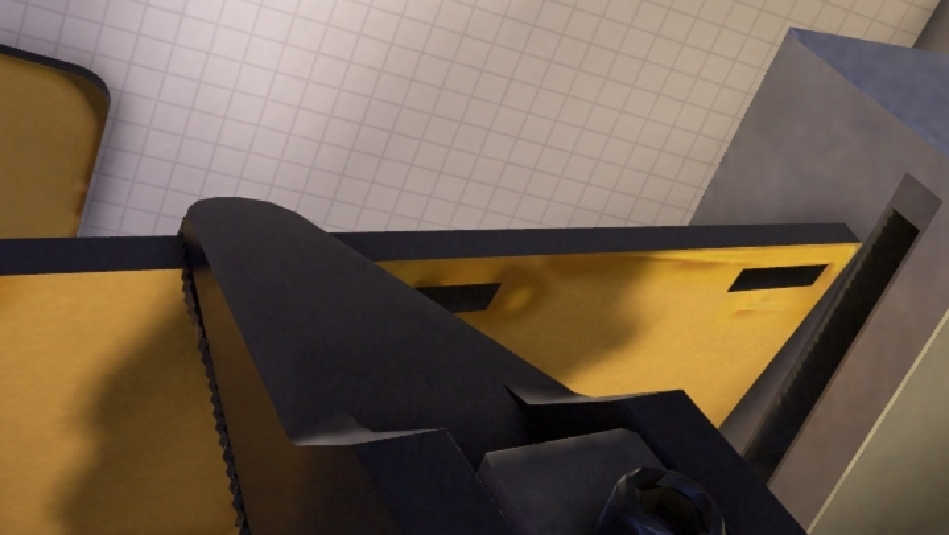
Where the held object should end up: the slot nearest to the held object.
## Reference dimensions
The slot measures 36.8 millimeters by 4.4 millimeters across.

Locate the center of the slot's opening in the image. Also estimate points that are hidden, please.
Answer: (825, 352)

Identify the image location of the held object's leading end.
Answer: (770, 343)

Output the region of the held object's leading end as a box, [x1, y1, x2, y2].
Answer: [687, 222, 865, 450]

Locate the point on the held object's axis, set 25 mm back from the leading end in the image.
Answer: (600, 364)

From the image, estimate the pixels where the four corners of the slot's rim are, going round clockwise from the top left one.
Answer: (891, 206), (920, 230), (764, 487), (741, 460)

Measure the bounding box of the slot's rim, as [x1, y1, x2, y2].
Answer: [741, 206, 920, 487]

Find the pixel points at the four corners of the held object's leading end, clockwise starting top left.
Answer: (849, 222), (865, 242), (700, 450), (687, 430)

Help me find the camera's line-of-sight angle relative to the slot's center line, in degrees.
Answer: 38

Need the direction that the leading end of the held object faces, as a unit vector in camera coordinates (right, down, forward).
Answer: [0.72, 0.02, 0.69]

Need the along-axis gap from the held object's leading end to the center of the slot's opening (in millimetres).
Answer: 3.1

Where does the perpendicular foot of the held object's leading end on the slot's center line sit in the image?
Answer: (807, 355)

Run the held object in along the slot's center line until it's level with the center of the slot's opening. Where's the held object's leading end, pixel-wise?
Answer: (788, 341)

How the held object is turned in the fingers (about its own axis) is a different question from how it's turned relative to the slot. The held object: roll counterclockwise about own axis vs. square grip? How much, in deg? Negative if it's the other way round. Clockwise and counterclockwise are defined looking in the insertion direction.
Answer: -9

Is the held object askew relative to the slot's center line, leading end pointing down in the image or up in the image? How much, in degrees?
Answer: 0°

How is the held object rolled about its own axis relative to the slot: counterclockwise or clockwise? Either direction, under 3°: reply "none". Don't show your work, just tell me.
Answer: Clockwise

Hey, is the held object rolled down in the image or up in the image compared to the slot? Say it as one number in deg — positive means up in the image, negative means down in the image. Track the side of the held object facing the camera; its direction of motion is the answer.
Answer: -9

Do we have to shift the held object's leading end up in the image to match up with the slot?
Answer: No

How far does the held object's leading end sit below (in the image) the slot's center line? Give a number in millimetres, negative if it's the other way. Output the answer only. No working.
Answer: -1.8

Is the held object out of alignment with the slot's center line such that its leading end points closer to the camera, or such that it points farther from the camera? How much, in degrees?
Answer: 2° closer

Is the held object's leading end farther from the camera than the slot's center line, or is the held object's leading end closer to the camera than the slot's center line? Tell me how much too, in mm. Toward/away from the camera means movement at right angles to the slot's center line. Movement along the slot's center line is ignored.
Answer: 5.0 mm farther

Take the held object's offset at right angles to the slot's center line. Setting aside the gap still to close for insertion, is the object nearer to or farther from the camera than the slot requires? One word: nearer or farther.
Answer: farther

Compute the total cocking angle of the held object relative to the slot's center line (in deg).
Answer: 2
